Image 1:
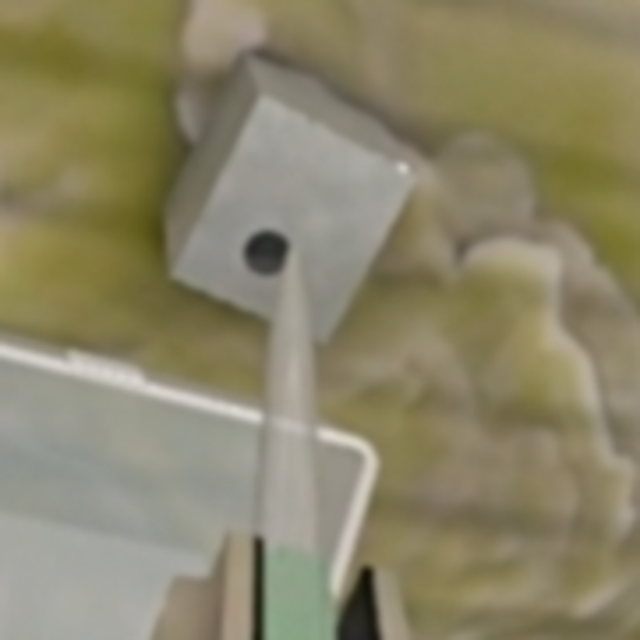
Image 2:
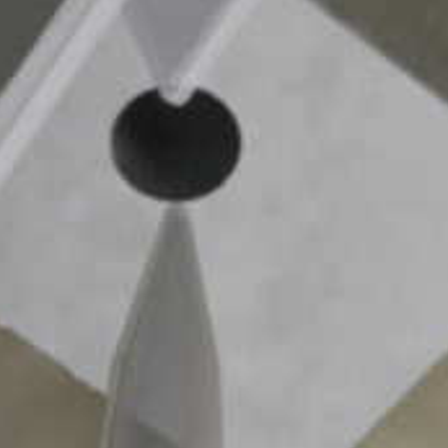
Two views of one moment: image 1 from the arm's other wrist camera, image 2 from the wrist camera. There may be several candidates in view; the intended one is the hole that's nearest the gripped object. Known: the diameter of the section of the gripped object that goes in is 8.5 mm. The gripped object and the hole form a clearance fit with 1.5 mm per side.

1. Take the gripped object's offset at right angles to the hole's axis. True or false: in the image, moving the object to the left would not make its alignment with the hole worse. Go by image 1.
True
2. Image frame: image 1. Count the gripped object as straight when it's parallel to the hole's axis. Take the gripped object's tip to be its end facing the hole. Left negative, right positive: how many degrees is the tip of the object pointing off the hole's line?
8°
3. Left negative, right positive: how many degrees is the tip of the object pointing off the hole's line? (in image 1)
8°
